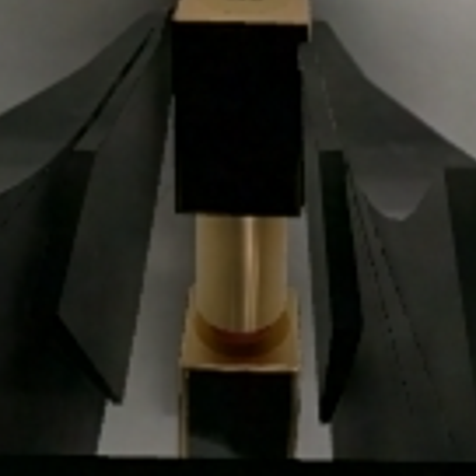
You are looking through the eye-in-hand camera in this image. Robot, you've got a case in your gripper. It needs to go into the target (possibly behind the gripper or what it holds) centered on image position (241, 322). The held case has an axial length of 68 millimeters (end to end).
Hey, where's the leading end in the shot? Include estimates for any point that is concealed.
[240, 323]
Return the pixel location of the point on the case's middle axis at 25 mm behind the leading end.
[242, 212]
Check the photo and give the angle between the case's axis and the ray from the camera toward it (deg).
50
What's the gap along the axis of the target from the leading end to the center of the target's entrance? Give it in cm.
0.11 cm
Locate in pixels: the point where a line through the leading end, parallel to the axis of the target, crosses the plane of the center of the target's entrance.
[240, 327]
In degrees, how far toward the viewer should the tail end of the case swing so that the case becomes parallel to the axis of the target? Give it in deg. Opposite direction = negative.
-1
